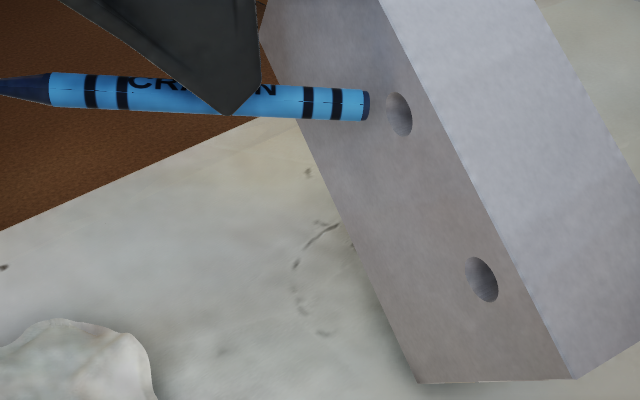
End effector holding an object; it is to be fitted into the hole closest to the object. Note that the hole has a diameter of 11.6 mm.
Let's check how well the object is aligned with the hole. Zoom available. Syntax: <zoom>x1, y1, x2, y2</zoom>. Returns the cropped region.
<zoom>240, 0, 480, 240</zoom>
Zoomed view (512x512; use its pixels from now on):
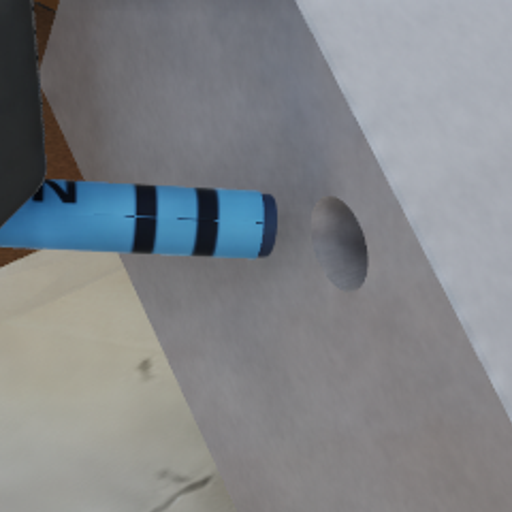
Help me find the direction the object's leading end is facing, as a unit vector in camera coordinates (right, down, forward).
[0.99, 0.03, 0.14]
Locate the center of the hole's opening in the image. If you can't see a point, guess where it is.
[338, 244]
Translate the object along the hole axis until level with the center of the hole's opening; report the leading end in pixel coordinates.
[315, 212]
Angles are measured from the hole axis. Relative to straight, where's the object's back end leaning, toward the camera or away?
It's leaning away from the camera.
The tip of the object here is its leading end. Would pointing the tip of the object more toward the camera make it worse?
Yes
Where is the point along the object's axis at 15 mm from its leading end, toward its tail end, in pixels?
[144, 219]
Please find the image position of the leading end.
[271, 226]
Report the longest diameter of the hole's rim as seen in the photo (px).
99
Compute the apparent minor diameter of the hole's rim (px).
52
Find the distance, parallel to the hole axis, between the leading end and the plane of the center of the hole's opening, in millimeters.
6 mm
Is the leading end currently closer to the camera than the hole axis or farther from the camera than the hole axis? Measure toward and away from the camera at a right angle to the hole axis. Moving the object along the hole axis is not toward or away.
Farther
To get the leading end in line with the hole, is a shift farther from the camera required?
No
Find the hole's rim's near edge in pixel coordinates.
[364, 236]
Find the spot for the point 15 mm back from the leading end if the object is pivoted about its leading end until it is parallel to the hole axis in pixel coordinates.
[158, 261]
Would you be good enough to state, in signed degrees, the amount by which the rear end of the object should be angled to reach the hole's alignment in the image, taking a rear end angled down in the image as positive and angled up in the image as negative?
+20°
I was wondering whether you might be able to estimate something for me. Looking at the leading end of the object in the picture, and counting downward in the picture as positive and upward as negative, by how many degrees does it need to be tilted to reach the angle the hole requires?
-20°
